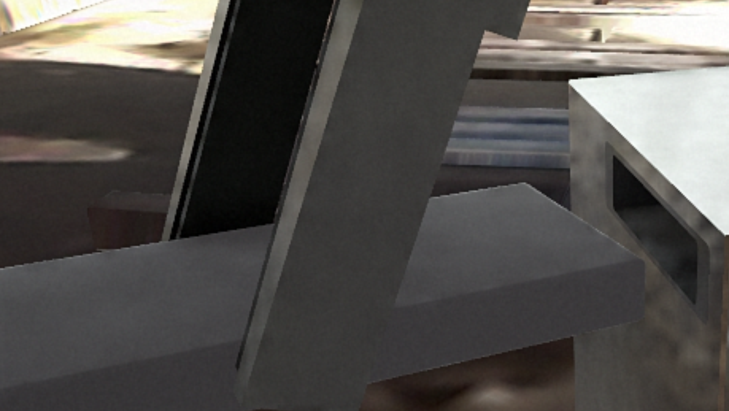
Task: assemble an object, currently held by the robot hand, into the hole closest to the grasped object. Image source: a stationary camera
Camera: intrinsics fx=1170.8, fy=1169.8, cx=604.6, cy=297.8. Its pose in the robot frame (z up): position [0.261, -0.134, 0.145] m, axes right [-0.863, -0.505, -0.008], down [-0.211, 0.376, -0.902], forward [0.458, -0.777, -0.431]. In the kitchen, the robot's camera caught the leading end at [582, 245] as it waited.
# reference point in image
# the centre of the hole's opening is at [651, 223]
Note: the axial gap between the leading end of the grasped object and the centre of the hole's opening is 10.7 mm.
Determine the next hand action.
Tilt the object's back end 4 deg up in the image and 11 deg away from the camera, pivoting on its leading end. Shift the object 0.2 cm up in the image. Then guide it straight in.
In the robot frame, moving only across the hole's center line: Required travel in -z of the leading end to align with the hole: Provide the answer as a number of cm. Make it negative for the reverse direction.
-0.2
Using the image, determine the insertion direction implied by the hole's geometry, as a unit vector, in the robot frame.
[-0.68, -0.73, 0.00]
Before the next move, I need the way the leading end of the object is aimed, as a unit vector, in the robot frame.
[-0.52, -0.86, -0.02]
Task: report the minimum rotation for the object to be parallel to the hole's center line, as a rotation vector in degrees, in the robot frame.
[-1, 1, -12]
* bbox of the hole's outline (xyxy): [612, 153, 698, 307]
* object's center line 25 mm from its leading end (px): [420, 276]
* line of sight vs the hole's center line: 73 deg
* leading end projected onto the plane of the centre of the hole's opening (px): [651, 236]
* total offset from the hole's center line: 0.2 cm
